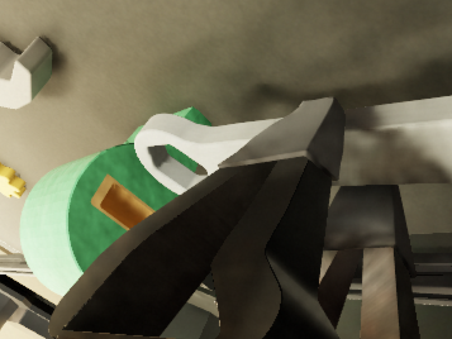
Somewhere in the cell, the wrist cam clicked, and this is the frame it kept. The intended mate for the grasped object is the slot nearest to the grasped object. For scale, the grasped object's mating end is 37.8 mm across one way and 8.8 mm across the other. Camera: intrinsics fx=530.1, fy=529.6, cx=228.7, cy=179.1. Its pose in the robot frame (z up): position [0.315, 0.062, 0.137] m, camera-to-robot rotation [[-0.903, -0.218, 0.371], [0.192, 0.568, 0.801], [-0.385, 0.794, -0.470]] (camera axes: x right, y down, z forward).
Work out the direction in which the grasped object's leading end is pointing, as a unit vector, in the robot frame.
[0.88, 0.46, -0.06]
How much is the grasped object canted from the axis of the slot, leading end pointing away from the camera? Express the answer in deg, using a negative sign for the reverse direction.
-1
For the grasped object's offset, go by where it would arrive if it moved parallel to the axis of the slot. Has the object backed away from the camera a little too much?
No
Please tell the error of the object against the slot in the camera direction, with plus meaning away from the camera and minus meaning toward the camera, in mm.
-4.4 mm
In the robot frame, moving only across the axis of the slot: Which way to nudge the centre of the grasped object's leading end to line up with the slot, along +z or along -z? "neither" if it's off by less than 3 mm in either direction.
+z
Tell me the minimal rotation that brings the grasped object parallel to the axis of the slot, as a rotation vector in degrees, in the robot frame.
[2, -3, 5]
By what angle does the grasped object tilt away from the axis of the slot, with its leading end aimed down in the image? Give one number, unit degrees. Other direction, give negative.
-6
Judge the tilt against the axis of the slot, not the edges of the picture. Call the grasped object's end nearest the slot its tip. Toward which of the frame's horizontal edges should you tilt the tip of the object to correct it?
Toward the bottom edge
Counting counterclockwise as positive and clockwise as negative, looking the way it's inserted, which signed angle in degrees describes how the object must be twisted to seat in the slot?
5°
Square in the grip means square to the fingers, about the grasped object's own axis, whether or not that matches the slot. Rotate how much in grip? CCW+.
+5°
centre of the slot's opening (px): (143, 222)
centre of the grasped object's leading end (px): (154, 164)
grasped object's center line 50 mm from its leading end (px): (248, 156)
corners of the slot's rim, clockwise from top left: (113, 182), (184, 237), (172, 260), (99, 206)
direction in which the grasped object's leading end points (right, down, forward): [-0.69, 0.02, 0.73]
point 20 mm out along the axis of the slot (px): (171, 219)
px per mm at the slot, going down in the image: 2.4
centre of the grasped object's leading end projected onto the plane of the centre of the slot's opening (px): (124, 172)
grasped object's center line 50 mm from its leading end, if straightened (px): (243, 140)
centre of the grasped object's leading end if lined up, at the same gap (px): (174, 218)
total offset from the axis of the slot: 22.5 mm
